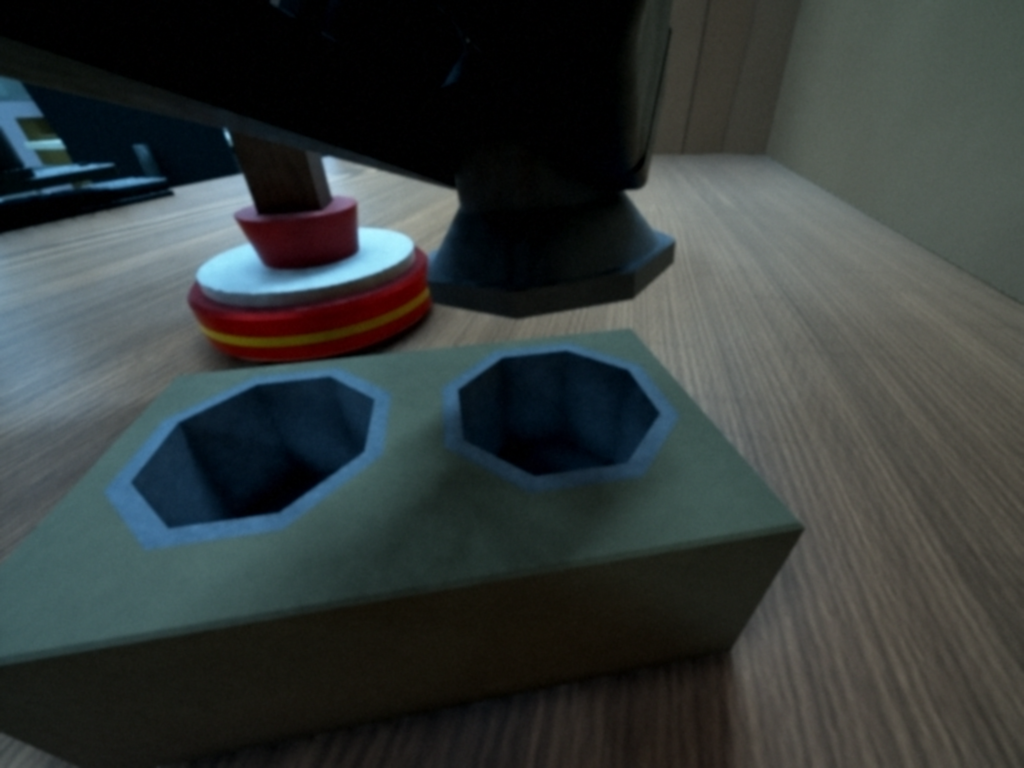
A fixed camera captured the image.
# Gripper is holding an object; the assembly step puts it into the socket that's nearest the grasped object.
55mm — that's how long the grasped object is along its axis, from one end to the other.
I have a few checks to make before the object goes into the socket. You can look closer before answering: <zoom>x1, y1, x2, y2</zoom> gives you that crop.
<zoom>280, 0, 800, 520</zoom>
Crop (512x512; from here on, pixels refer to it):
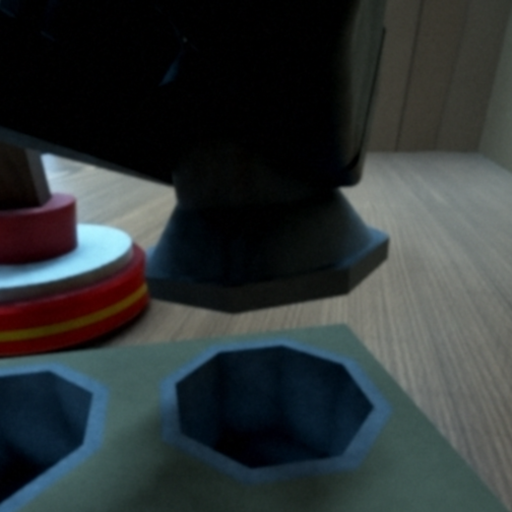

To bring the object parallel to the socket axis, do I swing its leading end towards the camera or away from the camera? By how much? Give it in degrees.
away, 2°

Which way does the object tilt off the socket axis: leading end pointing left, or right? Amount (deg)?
right, 5°

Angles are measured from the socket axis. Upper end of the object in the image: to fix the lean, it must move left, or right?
right

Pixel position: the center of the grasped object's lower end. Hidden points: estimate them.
(260, 266)

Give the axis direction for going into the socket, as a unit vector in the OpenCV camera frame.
[0.03, 0.82, 0.57]

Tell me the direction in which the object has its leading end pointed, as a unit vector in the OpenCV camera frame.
[0.12, 0.84, 0.53]

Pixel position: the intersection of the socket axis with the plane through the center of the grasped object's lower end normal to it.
(273, 266)

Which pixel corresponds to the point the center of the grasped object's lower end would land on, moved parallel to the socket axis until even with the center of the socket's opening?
(258, 393)

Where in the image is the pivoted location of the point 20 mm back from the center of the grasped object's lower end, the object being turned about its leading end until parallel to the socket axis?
(262, 125)
